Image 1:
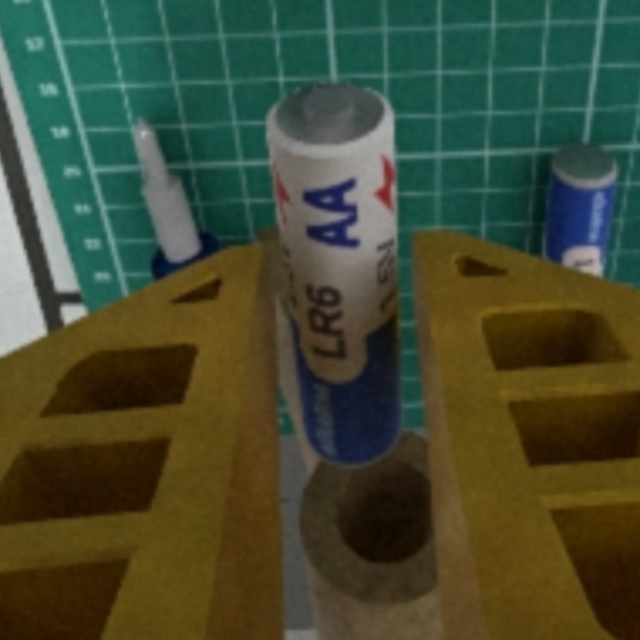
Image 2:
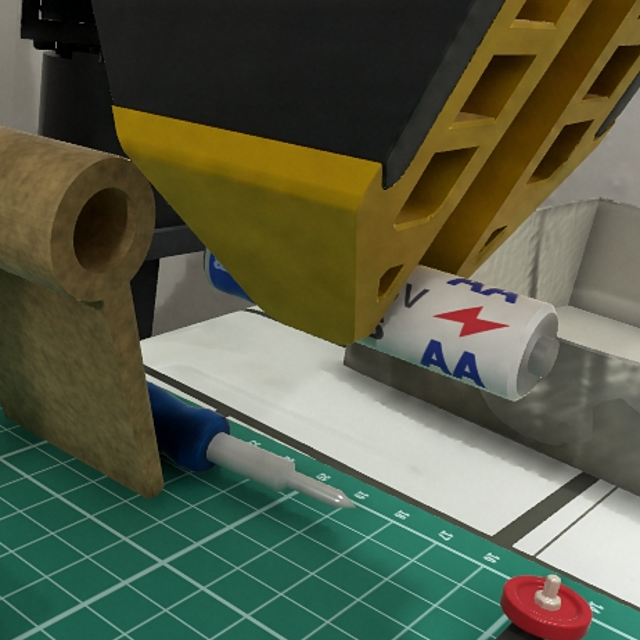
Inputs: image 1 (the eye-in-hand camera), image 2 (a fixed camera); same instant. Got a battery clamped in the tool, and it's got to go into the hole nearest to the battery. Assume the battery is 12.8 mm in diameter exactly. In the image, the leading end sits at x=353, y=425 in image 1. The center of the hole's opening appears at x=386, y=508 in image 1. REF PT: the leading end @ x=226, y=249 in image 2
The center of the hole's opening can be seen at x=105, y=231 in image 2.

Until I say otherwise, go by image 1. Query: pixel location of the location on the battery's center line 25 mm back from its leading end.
x=343, y=287
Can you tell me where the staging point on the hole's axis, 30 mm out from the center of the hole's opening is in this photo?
x=377, y=376
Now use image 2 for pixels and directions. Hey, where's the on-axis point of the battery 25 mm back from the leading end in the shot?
x=365, y=296
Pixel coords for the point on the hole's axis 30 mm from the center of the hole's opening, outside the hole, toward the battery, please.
x=244, y=277
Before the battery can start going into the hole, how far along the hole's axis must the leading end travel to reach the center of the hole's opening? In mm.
23 mm
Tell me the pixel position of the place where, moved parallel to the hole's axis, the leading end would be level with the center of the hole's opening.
x=120, y=216
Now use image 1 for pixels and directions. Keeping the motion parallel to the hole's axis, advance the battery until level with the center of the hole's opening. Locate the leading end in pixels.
x=363, y=525
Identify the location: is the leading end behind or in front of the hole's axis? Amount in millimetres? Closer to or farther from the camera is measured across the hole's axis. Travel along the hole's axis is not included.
2 mm in front
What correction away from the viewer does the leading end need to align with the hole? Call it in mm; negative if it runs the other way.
2
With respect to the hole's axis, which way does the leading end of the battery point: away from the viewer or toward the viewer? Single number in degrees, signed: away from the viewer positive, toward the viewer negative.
-0.9
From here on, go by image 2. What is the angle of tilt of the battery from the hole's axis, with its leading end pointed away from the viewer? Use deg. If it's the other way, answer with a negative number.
0.2
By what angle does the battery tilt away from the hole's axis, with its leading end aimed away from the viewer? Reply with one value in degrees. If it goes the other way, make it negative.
0.2
